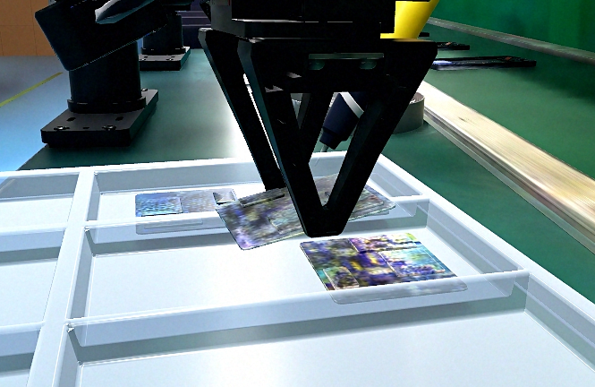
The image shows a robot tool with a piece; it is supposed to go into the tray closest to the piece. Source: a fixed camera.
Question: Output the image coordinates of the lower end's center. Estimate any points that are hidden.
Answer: [300, 207]
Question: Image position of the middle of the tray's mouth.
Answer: [286, 245]
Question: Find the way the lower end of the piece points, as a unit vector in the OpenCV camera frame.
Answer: [0.17, 0.93, 0.33]
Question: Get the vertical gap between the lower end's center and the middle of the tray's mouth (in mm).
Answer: 14.5 mm
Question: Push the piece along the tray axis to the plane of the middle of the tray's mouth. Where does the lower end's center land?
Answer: [300, 239]
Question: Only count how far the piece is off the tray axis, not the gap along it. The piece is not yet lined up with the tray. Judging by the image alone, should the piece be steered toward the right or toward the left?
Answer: Toward the left
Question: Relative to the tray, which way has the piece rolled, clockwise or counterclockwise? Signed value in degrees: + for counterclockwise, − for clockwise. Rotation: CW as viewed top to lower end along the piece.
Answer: 4
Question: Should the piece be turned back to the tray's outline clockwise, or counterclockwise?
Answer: clockwise
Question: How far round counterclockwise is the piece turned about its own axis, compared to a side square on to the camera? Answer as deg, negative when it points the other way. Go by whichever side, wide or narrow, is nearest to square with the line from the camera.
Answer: 14
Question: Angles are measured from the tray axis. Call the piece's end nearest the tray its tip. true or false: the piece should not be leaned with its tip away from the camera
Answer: true
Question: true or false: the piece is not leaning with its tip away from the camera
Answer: false
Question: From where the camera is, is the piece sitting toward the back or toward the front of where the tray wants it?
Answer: back
